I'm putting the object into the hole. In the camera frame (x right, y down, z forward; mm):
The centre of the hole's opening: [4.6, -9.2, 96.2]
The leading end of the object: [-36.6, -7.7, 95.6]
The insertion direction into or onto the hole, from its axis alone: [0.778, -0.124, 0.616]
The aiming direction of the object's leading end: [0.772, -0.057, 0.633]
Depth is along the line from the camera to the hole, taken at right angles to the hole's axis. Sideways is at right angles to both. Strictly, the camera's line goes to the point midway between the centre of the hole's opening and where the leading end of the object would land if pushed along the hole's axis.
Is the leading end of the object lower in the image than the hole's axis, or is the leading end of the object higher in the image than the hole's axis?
higher

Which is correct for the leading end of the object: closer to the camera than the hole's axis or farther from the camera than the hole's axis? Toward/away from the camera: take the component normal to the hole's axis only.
farther

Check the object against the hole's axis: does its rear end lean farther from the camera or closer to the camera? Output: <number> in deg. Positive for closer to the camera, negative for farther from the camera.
1

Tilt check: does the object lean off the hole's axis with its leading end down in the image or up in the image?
down
